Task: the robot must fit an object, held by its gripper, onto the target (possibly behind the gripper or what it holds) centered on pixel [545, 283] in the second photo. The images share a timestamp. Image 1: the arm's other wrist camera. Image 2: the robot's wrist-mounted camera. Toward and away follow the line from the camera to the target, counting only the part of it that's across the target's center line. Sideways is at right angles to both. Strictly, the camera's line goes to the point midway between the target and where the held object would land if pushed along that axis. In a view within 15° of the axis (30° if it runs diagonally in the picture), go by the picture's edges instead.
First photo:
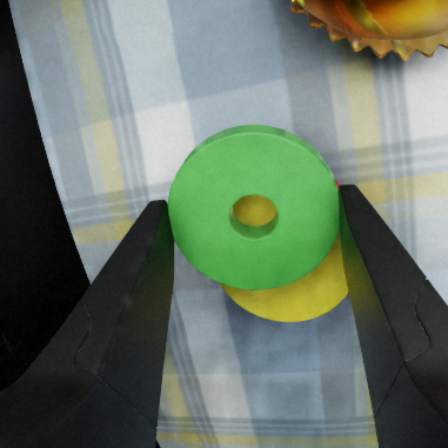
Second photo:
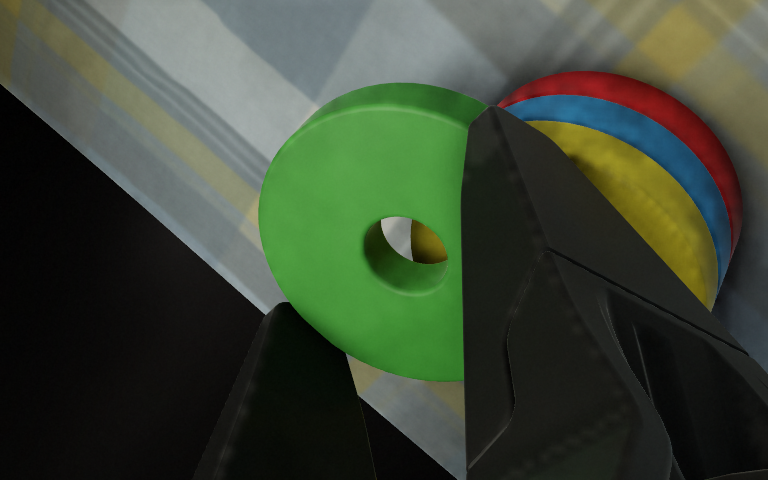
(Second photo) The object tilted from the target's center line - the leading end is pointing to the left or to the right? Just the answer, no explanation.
Left
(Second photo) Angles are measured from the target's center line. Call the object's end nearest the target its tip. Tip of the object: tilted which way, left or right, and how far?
6° to the left
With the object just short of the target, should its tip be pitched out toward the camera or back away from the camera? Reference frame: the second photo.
Out toward the camera
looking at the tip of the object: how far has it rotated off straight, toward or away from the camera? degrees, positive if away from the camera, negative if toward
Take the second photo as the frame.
+9°
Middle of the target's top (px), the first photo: (281, 259)
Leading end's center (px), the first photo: (254, 205)
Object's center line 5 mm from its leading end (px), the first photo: (254, 212)
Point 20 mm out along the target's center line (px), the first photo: (268, 294)
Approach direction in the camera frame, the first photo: [0.25, -0.38, 0.89]
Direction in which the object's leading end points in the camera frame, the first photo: [0.08, -0.45, 0.89]
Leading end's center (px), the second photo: (421, 227)
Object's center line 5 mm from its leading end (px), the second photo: (410, 245)
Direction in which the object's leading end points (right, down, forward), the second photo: [0.34, -0.52, 0.79]
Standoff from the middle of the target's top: 4.6 mm
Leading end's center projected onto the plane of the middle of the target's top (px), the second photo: (436, 210)
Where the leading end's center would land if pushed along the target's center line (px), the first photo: (258, 199)
